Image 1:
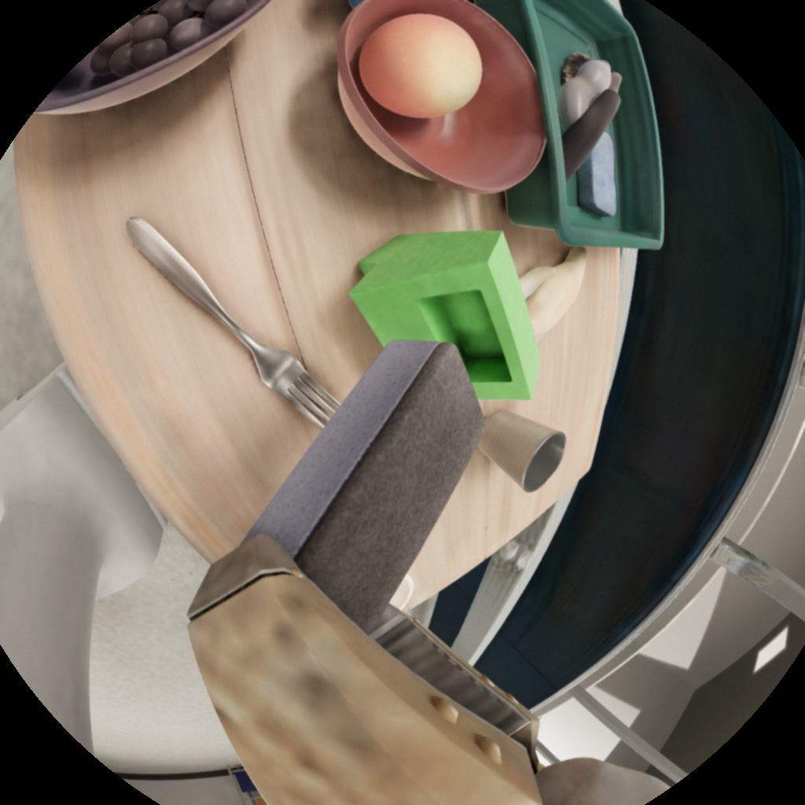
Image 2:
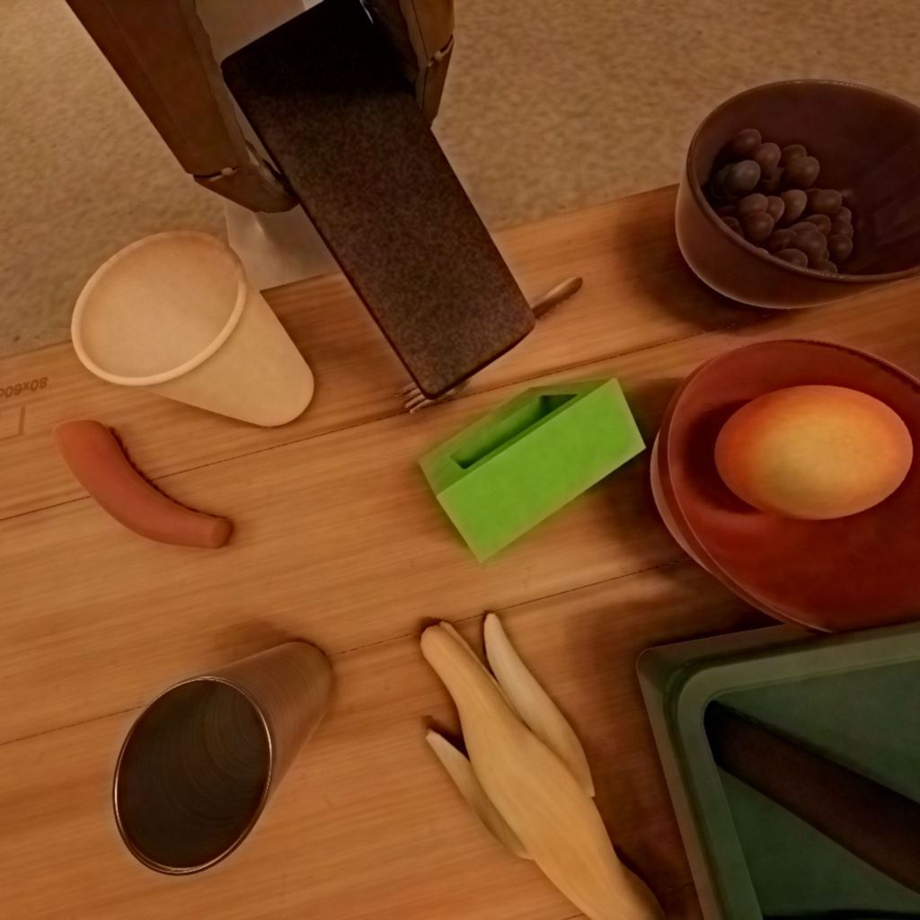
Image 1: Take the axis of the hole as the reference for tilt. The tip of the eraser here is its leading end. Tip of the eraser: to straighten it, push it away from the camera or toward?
Away
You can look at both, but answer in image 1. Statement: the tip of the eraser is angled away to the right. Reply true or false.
true
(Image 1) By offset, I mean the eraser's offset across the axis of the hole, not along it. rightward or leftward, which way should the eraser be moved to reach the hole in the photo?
rightward
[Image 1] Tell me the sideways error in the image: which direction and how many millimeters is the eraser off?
Left, 2 mm
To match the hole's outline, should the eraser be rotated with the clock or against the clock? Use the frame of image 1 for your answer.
against
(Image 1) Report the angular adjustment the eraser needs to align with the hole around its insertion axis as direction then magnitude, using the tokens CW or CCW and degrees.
CCW 4
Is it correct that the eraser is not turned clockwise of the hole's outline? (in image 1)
No
